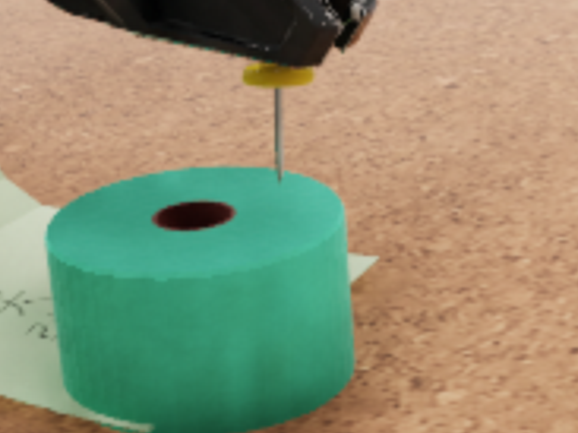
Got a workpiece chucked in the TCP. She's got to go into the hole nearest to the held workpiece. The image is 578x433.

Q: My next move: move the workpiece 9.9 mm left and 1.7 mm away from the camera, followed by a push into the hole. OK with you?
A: No. Tilt the workpiece's upper end 4° left and 9° towards the camera, pivoting on its leading end. Then make that move, and slide it straight in.
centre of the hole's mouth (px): [193, 215]
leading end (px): [280, 184]
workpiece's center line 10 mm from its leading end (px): [278, 94]
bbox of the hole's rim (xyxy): [155, 201, 232, 229]
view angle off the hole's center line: 70°
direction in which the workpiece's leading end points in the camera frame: [0.03, 0.98, 0.18]
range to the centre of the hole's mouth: 19.7 cm
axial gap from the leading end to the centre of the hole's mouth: 3.4 mm
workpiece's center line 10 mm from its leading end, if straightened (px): [273, 98]
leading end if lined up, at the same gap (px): [191, 187]
